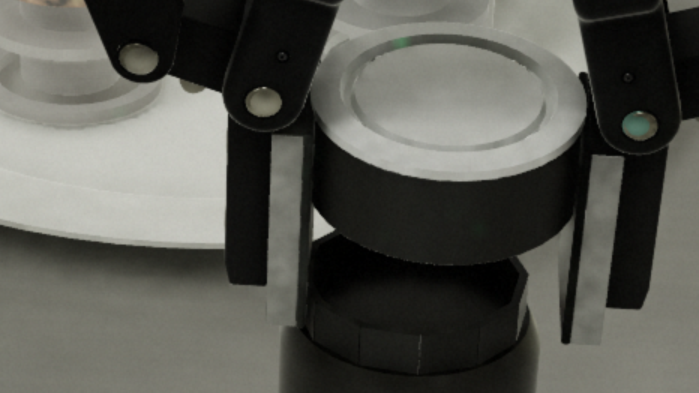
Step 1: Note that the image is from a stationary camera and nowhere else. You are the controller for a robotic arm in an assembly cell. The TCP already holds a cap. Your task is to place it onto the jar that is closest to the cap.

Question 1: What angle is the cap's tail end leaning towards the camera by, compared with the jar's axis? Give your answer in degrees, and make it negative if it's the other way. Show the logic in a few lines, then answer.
Leading end at [442, 185]
10 mm back along its center line: [446, 130]
If it were straight, that would be at [446, 127]
The difference has a component of 2.8 px nearer to the camera
At about 3.17 px/mm, that's 2.8 / 3.17 = 0.9 mm
Its tail end leans asin(0.9 / 10) = 5° that way, so its leading end points further from the camera
So: 5
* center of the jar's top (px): [413, 272]
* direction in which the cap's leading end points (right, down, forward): [-0.04, 0.83, 0.55]
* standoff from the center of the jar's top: 15.9 mm
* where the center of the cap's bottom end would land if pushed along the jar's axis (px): [436, 274]
